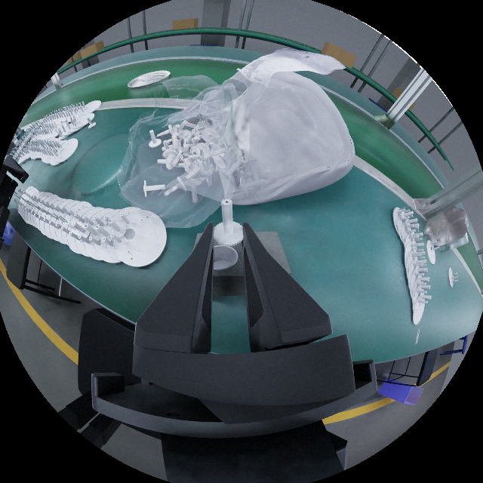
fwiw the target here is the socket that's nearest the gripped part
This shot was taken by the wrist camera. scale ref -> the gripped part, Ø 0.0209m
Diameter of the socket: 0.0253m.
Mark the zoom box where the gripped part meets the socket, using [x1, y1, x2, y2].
[150, 160, 280, 290]
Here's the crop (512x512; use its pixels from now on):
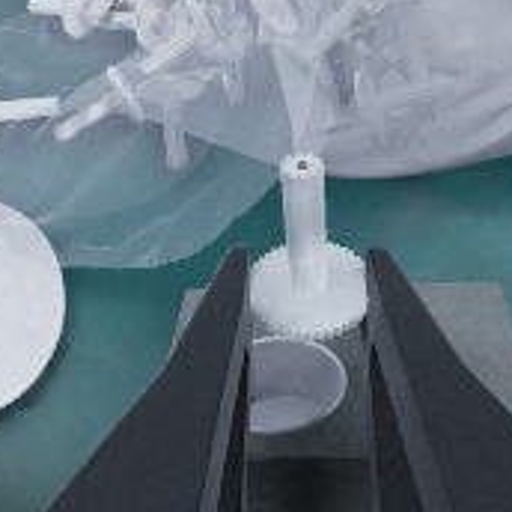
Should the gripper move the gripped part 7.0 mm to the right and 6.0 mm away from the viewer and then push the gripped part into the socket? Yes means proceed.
No. That move goes the wrong way. Tilt the gripped part's tail end 13 degrees away from the viewer, pivoting on its leading end. Shift the gripped part 7.0 mm to the left and 6.0 mm away from the viewer. Then push it straight in.
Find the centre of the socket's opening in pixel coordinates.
(275,381)
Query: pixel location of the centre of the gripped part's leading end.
(309,296)
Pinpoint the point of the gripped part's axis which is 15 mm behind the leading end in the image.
(305,230)
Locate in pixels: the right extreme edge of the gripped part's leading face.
(371,291)
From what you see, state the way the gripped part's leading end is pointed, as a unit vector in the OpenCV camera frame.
[-0.02, 0.63, 0.78]
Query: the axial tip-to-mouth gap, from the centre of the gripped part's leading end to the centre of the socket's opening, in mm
23.8
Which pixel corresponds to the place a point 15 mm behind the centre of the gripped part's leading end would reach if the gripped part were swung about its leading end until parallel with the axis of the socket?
(306,217)
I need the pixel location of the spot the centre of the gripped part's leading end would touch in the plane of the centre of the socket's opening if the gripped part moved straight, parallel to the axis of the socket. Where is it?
(314,400)
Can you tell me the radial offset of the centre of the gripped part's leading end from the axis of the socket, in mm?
9.2
